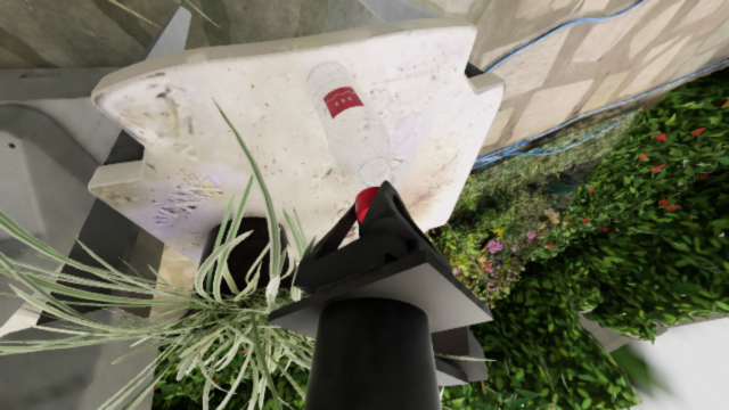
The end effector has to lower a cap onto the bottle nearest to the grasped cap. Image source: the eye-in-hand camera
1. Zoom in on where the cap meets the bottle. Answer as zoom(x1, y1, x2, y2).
zoom(320, 120, 440, 240)
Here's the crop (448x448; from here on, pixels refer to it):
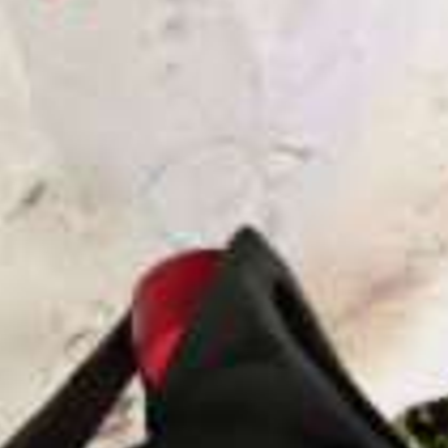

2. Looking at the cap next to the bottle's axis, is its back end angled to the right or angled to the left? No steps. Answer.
left

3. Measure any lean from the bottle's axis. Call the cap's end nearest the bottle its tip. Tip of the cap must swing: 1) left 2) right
1

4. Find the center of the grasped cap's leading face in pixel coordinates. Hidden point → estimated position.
x=201, y=295

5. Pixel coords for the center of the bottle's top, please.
x=230, y=237

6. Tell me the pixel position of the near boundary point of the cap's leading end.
x=178, y=253

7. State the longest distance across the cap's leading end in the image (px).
142 px

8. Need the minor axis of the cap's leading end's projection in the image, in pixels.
86 px

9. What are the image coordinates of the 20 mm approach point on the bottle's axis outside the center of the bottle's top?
x=264, y=301

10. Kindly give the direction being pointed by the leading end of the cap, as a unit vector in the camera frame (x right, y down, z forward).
[-0.11, -0.80, 0.60]

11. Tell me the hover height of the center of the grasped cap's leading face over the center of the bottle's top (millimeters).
10 mm

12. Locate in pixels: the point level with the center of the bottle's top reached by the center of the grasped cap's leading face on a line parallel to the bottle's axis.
x=185, y=264
